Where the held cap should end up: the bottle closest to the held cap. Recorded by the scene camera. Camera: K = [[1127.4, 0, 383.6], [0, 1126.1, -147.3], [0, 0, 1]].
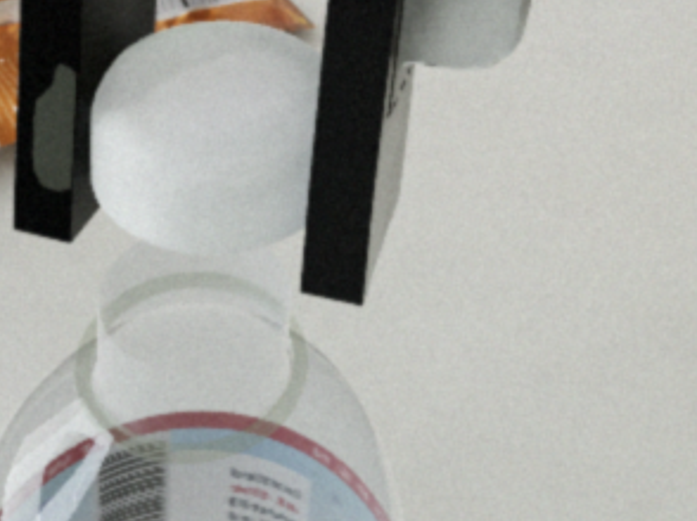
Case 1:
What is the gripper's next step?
Move the held cap 1.9 mm to the left and 4.0 mm toward the viewer. Then push it straight on.
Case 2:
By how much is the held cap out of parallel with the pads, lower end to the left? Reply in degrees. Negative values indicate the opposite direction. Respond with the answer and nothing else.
0
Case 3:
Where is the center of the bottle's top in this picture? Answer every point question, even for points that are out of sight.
[196, 293]
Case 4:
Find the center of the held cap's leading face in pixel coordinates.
[218, 166]
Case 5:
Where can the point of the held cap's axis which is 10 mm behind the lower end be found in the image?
[220, 95]
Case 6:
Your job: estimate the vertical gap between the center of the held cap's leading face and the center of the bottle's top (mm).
15.2
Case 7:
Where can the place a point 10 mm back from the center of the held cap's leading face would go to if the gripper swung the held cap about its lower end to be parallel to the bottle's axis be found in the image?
[222, 94]
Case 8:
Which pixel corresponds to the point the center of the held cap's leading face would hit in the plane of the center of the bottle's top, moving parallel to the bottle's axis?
[213, 267]
